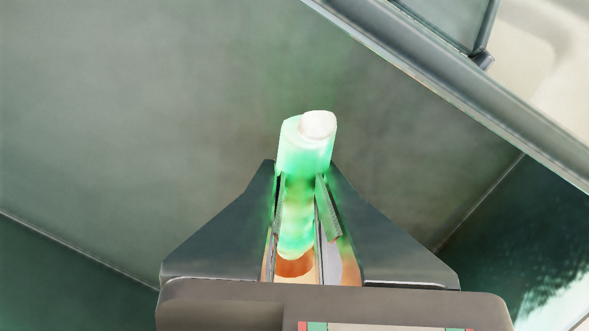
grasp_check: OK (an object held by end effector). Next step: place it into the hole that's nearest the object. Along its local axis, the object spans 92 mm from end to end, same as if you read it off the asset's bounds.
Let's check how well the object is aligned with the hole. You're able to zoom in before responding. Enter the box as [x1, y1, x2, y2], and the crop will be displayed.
[160, 80, 380, 300]
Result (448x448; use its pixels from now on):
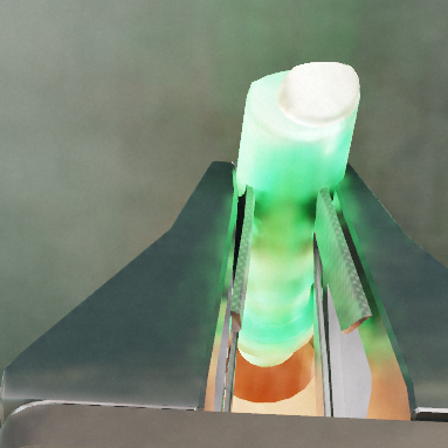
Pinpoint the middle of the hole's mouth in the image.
(265, 363)
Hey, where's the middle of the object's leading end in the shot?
(267, 340)
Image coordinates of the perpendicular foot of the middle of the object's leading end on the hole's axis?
(266, 358)
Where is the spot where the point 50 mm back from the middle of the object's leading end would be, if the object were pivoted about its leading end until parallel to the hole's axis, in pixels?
(287, 161)
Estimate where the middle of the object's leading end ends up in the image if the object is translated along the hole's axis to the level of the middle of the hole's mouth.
(267, 345)
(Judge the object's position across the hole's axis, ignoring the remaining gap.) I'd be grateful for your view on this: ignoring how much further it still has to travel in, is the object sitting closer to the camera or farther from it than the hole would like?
farther
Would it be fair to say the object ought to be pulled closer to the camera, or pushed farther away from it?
pulled
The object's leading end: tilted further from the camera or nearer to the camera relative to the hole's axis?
further
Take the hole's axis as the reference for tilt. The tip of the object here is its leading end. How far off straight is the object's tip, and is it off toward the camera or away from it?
16°, away from the camera
